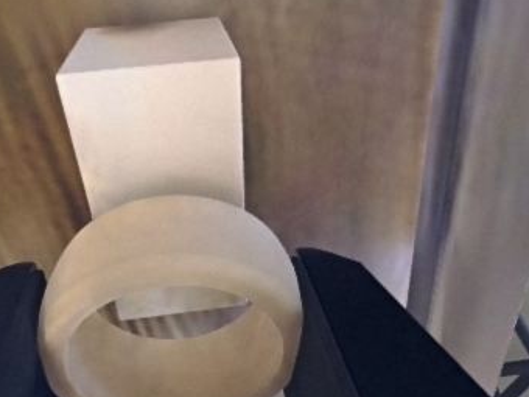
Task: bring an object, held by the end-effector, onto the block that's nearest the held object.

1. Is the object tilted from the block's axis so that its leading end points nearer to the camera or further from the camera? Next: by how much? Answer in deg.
0 degrees

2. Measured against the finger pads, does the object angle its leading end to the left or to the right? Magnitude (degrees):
Right, 1 degree

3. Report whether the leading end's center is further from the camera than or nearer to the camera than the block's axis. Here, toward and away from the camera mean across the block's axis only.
Further

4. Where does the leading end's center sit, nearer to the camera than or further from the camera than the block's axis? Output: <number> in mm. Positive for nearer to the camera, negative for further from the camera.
-8.0
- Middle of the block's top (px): (169, 213)
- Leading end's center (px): (175, 281)
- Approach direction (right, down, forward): [-0.10, -0.49, 0.87]
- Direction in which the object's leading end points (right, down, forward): [-0.08, -0.49, 0.87]
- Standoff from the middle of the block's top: 9.8 mm
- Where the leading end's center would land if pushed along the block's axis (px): (174, 243)
